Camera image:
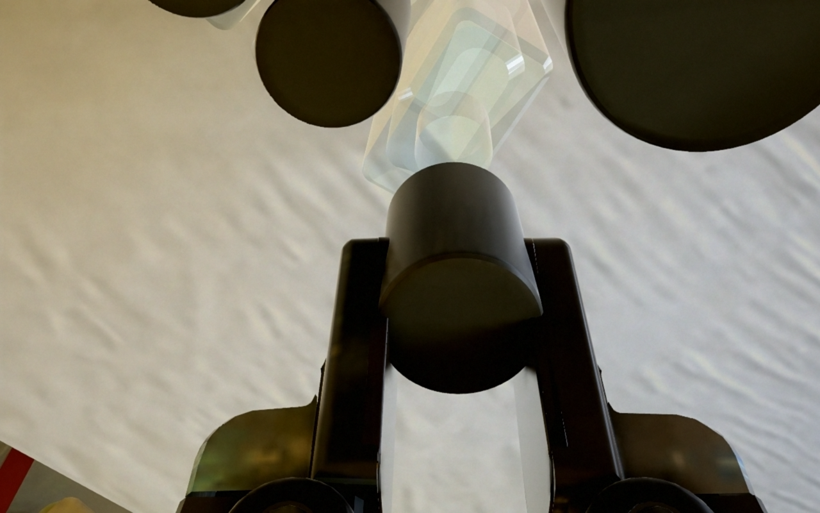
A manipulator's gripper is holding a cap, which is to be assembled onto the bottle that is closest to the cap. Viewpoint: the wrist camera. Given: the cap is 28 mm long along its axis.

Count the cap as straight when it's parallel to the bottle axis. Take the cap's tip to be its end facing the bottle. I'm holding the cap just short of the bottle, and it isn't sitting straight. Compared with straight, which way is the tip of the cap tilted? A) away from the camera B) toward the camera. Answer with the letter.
A
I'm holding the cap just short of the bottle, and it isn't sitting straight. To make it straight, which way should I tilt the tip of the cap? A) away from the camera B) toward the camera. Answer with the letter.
B
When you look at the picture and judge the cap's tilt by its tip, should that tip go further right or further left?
The tip should go further right.
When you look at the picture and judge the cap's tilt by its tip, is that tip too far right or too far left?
The tip is too far left.
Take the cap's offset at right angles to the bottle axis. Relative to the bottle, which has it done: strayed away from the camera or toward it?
away
